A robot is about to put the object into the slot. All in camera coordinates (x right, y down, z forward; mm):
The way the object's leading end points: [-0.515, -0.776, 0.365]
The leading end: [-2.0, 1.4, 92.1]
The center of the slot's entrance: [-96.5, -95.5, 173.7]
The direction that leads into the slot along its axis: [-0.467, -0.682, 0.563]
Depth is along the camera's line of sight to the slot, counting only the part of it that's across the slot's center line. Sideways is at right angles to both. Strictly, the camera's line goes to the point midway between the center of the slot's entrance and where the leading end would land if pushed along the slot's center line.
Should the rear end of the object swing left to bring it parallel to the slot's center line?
Yes
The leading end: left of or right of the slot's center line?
Right
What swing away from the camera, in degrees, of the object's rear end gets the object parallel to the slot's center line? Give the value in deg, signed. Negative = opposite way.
-13
